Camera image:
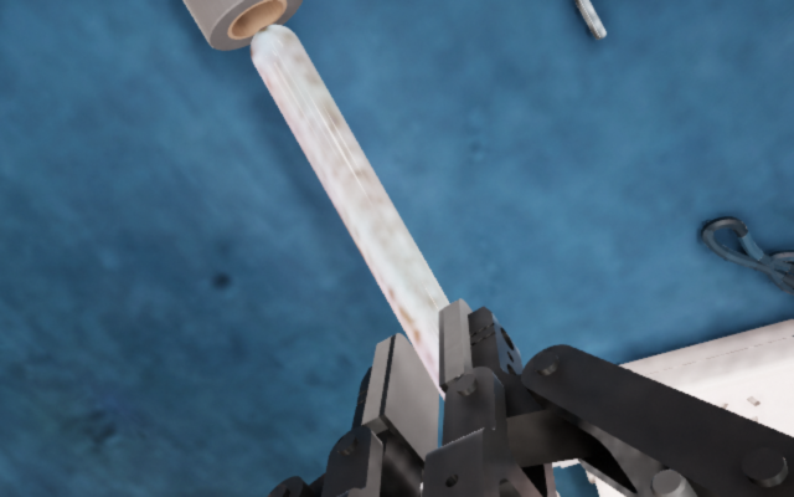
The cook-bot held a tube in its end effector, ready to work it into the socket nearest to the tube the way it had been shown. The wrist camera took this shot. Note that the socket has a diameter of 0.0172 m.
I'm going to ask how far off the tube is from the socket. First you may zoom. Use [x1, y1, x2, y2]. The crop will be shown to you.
[150, 0, 380, 230]
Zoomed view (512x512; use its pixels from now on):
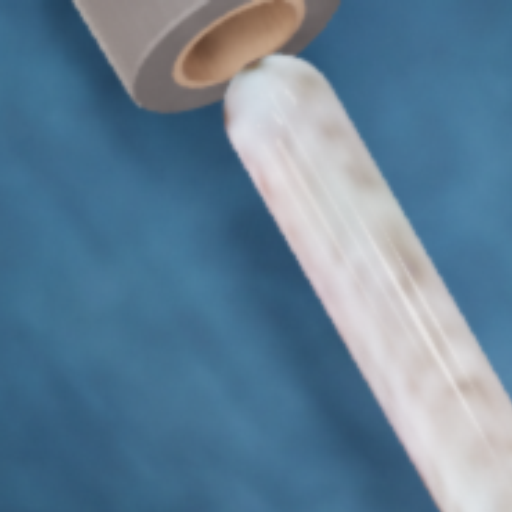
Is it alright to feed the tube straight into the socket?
Not yet. Tilt the tube's rear end 4° away from the viewer, pivoting on its leading end. Move the tube 3 mm toward the viewer. Then slide it straight in.
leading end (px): [254, 66]
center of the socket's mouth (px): [240, 42]
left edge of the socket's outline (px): [183, 76]
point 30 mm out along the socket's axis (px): [358, 238]
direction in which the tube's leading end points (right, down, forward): [-0.49, -0.87, 0.06]
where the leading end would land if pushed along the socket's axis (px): [243, 49]
